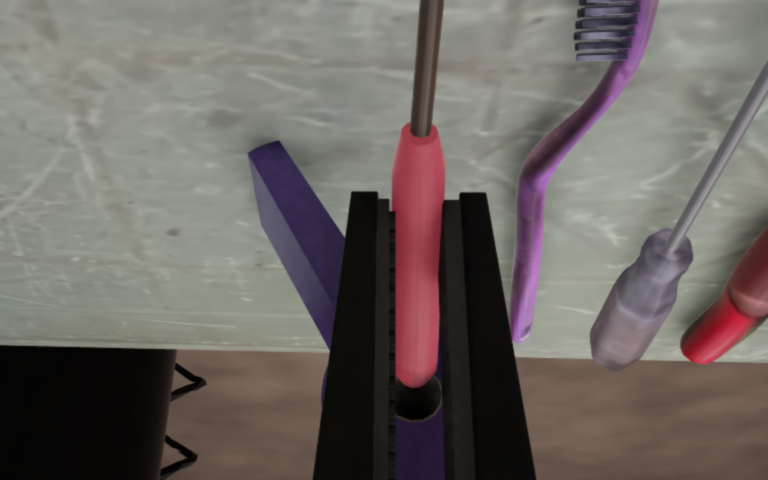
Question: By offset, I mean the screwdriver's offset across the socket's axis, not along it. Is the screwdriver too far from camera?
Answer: Yes
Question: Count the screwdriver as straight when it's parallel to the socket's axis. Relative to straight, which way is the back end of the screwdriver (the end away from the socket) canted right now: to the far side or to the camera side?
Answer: Far side
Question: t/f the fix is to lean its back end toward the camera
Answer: true
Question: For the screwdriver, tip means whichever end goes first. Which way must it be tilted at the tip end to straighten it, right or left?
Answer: left
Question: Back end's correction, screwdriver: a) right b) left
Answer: a
